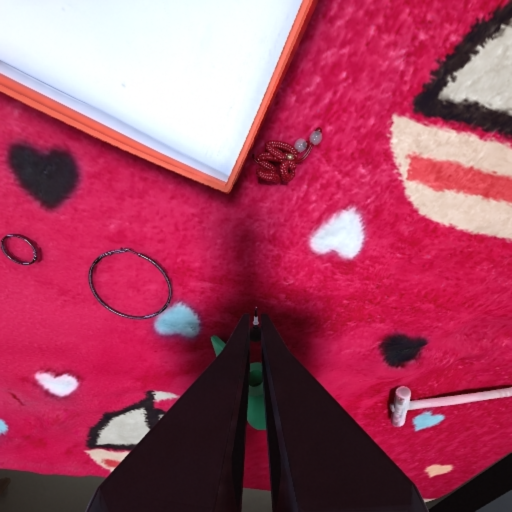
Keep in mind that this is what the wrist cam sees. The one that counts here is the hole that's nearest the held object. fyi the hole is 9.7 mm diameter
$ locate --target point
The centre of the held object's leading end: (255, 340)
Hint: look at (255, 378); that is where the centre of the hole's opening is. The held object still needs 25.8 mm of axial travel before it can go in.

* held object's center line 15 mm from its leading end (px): (256, 312)
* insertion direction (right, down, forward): [0.15, 0.91, 0.40]
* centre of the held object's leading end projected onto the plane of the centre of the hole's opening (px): (262, 376)
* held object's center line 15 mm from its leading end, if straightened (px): (250, 317)
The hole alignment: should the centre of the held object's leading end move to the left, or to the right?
left
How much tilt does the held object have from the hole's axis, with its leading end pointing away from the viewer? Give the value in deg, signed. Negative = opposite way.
-13.3
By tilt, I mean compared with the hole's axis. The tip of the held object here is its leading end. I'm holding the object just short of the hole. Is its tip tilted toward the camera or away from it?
Toward the camera.
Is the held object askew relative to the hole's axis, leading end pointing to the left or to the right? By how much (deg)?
left, 12.0°
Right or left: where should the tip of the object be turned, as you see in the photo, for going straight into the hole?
right
